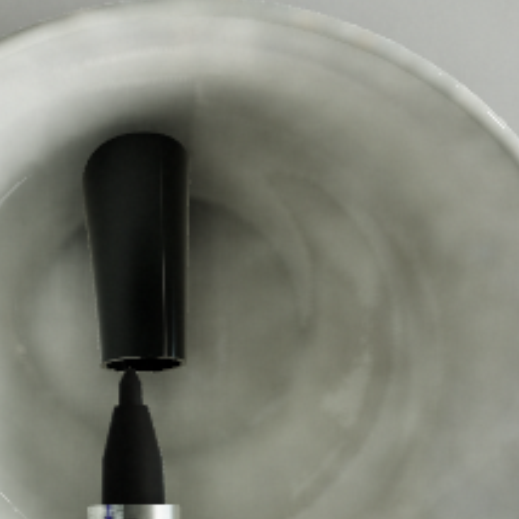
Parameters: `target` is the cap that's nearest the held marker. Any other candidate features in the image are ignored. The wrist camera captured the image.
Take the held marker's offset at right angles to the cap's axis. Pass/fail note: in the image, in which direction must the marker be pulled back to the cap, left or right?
Right
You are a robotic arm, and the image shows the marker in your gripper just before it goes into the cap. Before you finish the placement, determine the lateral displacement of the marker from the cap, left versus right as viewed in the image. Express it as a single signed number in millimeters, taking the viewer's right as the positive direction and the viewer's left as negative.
-2 mm
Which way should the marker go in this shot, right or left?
It should go right.
